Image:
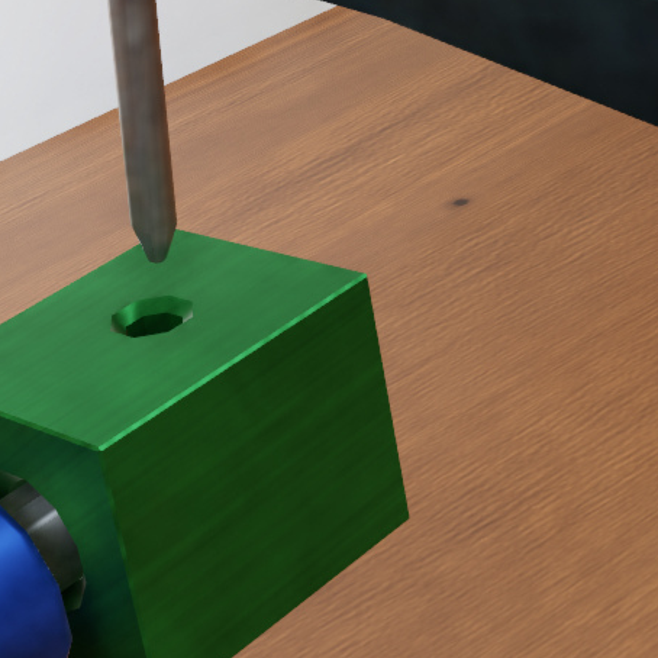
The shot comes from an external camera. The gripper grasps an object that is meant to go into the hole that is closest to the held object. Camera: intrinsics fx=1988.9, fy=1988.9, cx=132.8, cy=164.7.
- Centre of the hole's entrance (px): (151,316)
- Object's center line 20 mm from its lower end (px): (138,67)
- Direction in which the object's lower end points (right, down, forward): [0.09, 0.92, 0.39]

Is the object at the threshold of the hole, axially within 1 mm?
No
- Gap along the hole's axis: 5 mm
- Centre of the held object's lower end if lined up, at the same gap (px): (142,274)
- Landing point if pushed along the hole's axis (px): (166,302)

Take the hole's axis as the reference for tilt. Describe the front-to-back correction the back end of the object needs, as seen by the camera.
Leaning away from the camera

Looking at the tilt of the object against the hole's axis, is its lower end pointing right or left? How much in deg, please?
Left, 6 degrees

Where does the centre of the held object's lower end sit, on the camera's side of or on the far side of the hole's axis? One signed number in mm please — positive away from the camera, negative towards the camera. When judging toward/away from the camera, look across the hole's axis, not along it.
2

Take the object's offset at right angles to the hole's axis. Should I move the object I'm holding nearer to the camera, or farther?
I should move it nearer.
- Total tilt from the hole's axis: 6 degrees
